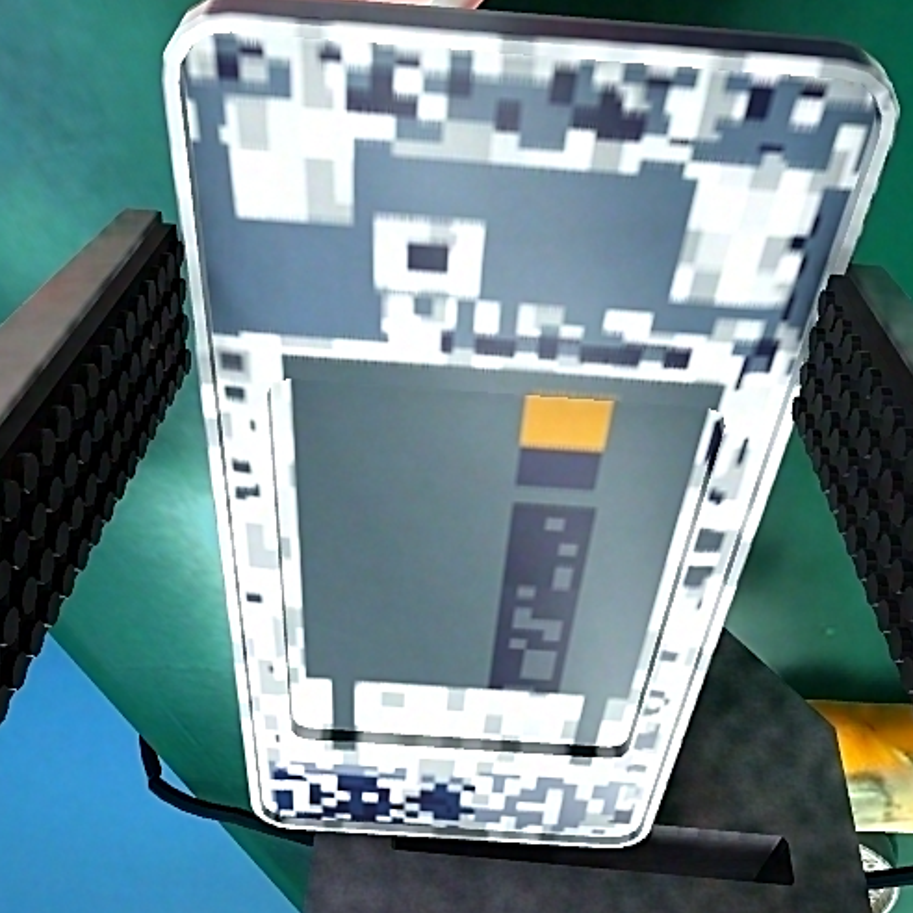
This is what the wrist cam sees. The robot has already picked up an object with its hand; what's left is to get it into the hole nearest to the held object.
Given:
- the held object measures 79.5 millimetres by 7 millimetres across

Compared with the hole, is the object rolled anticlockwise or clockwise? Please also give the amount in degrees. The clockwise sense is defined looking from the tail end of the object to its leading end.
anticlockwise, 1 degree
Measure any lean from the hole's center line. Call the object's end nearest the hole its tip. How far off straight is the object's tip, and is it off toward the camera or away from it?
3°, toward the camera
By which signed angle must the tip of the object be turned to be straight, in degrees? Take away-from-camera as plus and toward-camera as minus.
+3°
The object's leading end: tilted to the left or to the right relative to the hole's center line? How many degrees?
right, 2 degrees
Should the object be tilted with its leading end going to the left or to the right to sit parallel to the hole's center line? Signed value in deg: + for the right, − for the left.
-2
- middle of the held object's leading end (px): (450,823)
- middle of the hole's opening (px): (592,842)
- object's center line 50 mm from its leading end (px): (466,679)
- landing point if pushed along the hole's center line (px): (449,827)
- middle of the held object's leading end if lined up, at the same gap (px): (594,839)
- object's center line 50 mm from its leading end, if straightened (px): (473,694)
